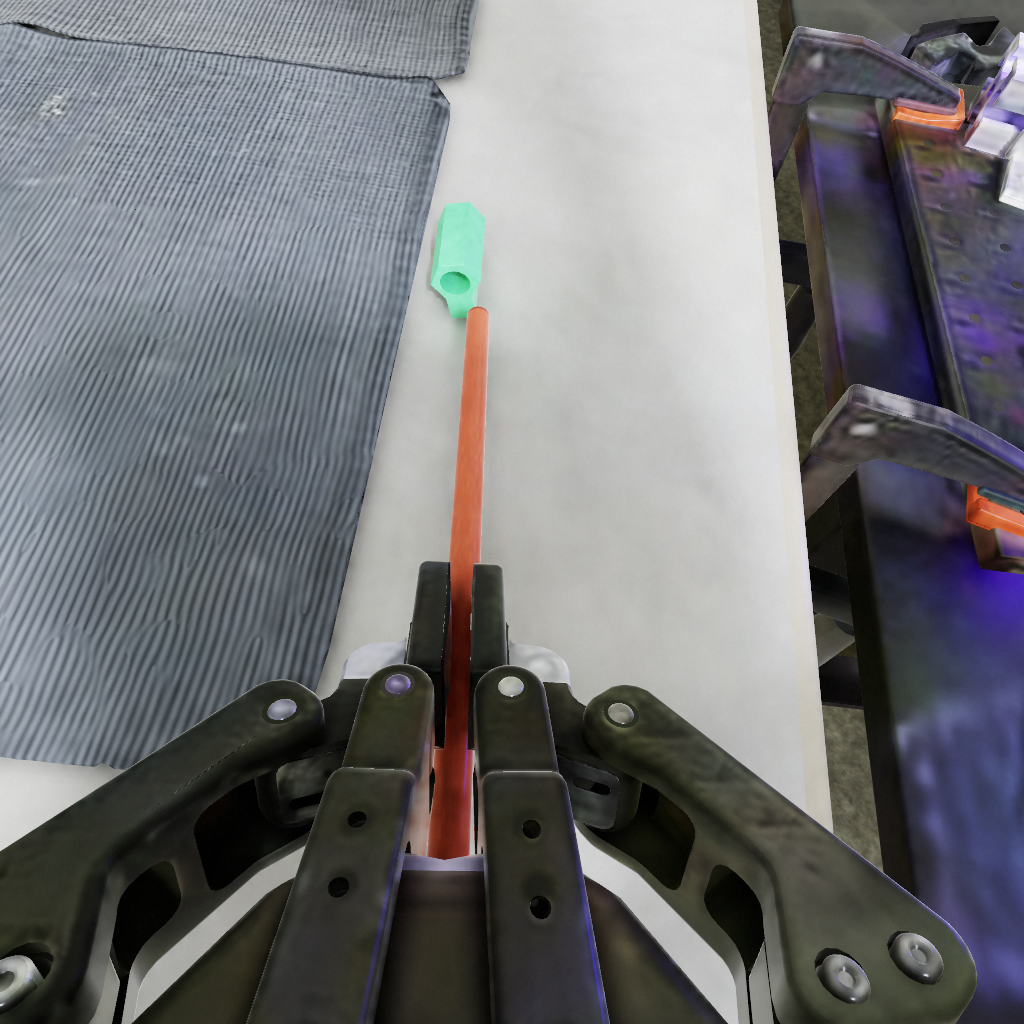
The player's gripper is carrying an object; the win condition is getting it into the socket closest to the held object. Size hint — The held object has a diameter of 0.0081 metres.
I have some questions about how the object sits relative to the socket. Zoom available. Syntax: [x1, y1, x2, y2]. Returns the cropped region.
[370, 220, 580, 430]
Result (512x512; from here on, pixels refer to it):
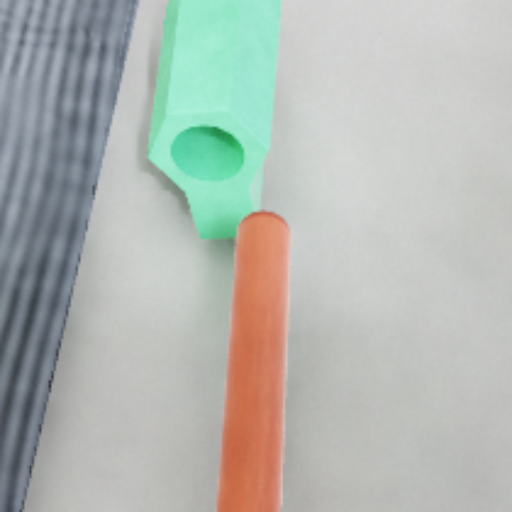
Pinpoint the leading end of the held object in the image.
(264, 232)
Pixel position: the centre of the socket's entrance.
(207, 154)
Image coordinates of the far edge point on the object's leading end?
(261, 256)
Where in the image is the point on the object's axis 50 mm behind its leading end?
(251, 454)
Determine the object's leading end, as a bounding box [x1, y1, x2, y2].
[236, 208, 291, 256]
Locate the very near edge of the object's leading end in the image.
(266, 208)
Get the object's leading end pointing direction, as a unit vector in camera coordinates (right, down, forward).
[0.00, -0.76, 0.66]
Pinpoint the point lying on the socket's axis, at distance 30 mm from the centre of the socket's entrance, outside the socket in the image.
(192, 301)
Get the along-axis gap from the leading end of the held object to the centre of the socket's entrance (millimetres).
22.9 mm
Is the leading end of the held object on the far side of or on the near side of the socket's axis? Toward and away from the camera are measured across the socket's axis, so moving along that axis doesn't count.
near side
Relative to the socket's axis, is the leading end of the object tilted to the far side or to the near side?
far side
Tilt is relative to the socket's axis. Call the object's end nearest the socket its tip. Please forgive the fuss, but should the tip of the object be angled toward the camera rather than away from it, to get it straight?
Yes
